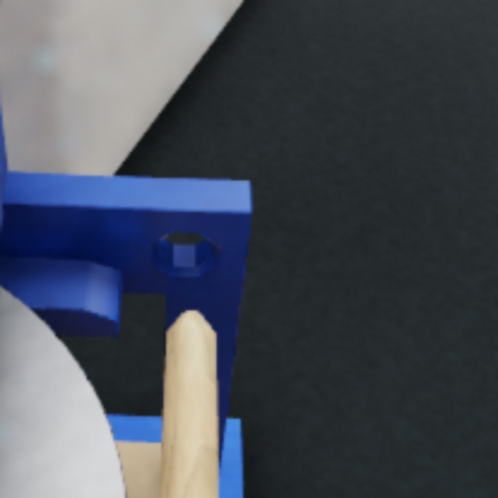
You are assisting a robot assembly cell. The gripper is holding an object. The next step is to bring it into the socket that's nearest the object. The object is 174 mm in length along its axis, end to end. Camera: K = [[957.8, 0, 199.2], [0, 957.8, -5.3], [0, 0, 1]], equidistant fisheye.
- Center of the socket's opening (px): (185, 254)
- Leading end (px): (191, 317)
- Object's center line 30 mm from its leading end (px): (189, 448)
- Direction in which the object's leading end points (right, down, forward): [0.00, -0.37, 0.93]
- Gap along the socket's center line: 11 mm
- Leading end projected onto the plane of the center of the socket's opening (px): (191, 265)
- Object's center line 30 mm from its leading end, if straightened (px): (190, 473)
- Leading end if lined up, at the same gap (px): (184, 306)
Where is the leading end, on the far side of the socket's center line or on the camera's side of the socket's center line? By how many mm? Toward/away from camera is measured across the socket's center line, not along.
Far side, 3 mm
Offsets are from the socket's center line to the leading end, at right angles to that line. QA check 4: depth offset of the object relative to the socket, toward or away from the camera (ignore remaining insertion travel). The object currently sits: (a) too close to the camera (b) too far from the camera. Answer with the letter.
b
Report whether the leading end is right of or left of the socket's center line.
Right
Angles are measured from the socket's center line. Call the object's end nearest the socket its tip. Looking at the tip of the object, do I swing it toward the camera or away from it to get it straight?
Toward
